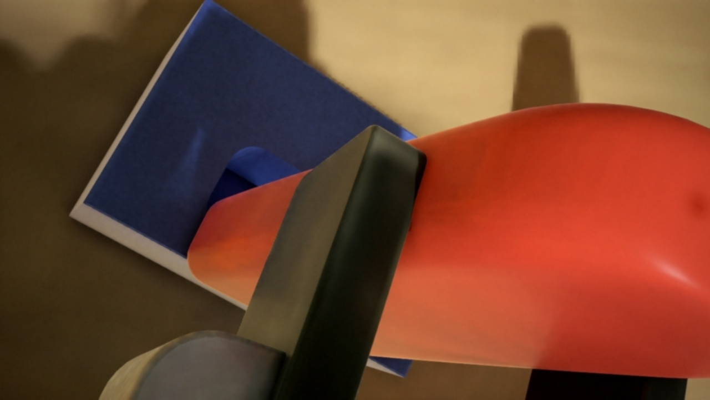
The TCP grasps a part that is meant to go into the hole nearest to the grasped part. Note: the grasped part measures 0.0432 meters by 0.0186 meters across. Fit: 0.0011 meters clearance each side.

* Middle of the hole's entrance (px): (310, 231)
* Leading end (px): (288, 277)
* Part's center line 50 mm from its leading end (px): (405, 266)
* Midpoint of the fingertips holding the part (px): (495, 242)
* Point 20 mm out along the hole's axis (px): (344, 227)
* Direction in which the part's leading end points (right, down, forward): [-0.43, 0.12, 0.89]
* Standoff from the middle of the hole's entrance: 3.3 mm
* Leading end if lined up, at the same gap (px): (315, 230)
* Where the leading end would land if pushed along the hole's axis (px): (283, 277)
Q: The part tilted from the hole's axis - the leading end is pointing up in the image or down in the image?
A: Down
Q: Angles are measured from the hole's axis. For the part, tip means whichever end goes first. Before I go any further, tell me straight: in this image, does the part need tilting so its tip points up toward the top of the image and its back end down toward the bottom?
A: Yes
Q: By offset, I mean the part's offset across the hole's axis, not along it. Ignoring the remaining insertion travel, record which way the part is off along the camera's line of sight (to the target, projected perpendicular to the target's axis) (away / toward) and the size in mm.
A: Toward, 6.0 mm
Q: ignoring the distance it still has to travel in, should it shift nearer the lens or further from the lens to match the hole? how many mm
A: further from the lens, 6.0 mm
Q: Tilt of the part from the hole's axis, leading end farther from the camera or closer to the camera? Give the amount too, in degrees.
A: Closer, 3 deg
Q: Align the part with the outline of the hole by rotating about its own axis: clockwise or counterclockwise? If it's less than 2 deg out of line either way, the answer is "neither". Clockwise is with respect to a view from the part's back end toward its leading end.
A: neither
